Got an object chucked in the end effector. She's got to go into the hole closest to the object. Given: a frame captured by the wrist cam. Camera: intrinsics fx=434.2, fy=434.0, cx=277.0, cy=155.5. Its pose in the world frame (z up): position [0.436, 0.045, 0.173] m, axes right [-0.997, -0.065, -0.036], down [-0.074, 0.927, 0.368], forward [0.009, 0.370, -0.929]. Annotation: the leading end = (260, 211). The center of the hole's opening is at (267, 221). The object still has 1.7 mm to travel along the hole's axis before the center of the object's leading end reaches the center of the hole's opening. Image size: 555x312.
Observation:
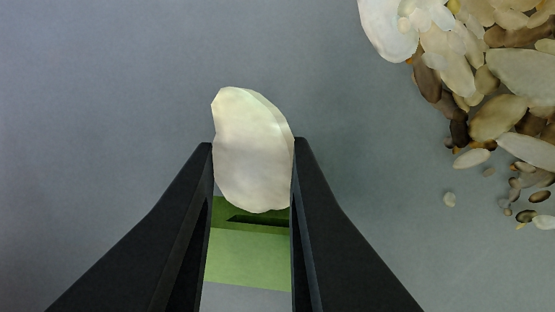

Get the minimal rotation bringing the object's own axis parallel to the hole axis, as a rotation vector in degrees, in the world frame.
[1, 0, 0]
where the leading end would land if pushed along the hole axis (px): (261, 215)

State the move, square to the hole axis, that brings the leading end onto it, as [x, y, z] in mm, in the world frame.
[-2.1, 0.7, 2.5]
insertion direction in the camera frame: [0.08, 0.73, 0.68]
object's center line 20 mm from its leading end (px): (253, 167)

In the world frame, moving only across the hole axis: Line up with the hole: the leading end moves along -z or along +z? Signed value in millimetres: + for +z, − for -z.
2.5

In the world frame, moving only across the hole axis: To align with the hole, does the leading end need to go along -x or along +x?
-x

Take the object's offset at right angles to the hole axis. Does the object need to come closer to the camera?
Yes.

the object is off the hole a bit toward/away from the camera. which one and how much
away, 2.9 mm

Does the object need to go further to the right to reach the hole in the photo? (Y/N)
Y

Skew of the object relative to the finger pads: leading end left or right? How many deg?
7 degrees right
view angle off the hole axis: 39 degrees
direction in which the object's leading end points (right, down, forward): [0.07, 0.72, 0.69]
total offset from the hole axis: 3.3 mm
